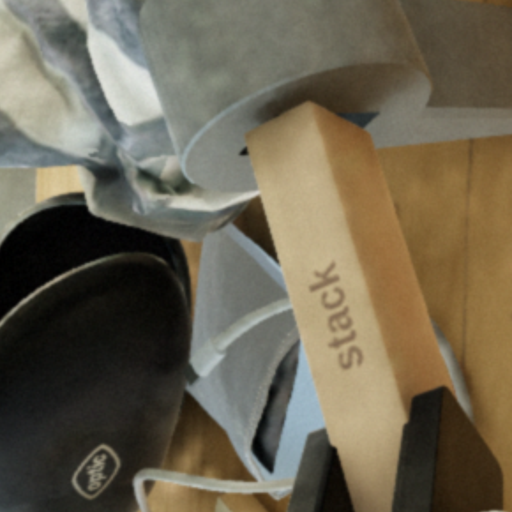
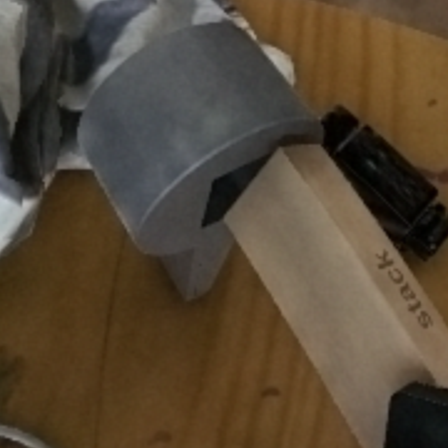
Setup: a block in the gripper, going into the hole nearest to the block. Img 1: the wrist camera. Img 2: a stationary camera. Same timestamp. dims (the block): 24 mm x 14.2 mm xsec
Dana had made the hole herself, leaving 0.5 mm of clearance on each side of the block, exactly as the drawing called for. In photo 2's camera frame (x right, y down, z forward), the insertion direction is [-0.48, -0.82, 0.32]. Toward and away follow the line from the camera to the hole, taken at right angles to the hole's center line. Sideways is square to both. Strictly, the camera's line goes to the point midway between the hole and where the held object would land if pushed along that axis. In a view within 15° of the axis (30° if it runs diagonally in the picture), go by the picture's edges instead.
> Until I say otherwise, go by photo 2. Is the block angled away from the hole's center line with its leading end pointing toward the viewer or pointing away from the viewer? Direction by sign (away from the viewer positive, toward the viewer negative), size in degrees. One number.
3.7
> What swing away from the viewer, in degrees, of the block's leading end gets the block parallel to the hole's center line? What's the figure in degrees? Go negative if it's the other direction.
-3.7
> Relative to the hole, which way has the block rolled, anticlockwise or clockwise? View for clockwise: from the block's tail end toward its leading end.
clockwise
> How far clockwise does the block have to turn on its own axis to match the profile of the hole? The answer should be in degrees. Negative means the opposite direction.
-26.8
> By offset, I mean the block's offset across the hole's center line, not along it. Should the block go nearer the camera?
No
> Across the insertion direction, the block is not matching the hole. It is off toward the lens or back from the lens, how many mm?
Toward the lens, 3 mm.
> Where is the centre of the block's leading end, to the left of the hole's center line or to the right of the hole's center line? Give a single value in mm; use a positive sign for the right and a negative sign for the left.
8
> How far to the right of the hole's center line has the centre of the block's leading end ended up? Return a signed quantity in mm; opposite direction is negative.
8
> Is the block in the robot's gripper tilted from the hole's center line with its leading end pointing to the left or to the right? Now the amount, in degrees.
0.1 deg right
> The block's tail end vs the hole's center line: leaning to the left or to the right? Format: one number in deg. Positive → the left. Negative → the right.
0.1
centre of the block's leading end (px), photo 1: (309, 132)
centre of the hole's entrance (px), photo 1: (310, 133)
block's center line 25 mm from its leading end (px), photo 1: (347, 258)
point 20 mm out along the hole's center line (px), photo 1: (345, 227)
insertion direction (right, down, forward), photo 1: [-0.35, -0.90, 0.25]
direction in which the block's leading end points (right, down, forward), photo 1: [-0.29, -0.92, 0.26]
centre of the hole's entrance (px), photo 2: (234, 193)
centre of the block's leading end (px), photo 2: (270, 180)
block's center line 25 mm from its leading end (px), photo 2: (332, 273)
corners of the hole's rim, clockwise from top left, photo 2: (213, 179), (273, 151), (251, 204), (200, 229)
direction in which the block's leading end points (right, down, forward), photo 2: [-0.45, -0.81, 0.38]
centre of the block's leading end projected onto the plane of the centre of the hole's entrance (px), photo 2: (262, 169)
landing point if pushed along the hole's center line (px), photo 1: (303, 117)
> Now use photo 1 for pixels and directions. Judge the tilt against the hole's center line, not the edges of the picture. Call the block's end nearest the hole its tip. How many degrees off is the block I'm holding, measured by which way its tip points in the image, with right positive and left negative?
3.6°
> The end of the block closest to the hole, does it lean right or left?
It leans right.
